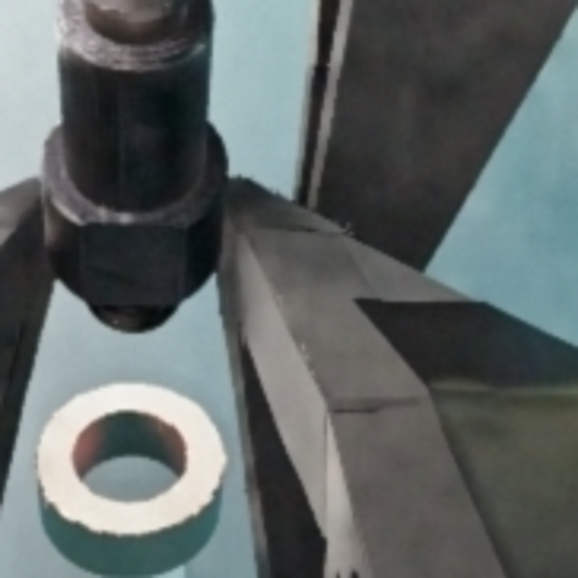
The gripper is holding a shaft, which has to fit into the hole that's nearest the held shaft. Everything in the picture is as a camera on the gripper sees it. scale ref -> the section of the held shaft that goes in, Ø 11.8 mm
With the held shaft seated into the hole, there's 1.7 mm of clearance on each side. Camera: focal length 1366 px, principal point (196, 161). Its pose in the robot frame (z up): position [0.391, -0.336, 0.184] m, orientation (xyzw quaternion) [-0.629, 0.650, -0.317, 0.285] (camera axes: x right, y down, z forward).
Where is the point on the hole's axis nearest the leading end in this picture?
(129, 307)
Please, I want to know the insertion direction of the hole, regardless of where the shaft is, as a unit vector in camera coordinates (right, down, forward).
[-0.03, 0.77, 0.64]
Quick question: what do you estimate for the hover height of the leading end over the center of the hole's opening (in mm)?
28
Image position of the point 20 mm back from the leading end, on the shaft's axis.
(132, 196)
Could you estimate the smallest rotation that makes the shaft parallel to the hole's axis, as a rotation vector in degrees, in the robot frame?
[0, 11, 0]
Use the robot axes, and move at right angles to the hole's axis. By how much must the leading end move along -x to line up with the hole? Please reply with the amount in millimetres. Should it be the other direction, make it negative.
2
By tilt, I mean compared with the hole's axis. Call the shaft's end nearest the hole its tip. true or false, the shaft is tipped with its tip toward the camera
false
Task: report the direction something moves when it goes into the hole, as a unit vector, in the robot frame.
[0.00, 0.00, -1.00]
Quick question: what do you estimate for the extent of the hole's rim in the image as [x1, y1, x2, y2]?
[72, 410, 188, 502]
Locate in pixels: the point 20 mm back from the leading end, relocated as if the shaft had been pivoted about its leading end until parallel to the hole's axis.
(132, 171)
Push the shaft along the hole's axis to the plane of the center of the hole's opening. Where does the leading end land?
(132, 445)
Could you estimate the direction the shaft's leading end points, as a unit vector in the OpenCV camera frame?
[-0.04, 0.63, 0.77]
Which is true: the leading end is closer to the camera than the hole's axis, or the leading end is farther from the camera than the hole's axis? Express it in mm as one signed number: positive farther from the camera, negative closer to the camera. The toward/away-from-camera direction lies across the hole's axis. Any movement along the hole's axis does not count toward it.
2
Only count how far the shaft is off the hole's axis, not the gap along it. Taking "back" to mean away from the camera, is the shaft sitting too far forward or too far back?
too far back
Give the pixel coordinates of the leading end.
(132, 297)
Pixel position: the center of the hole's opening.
(130, 455)
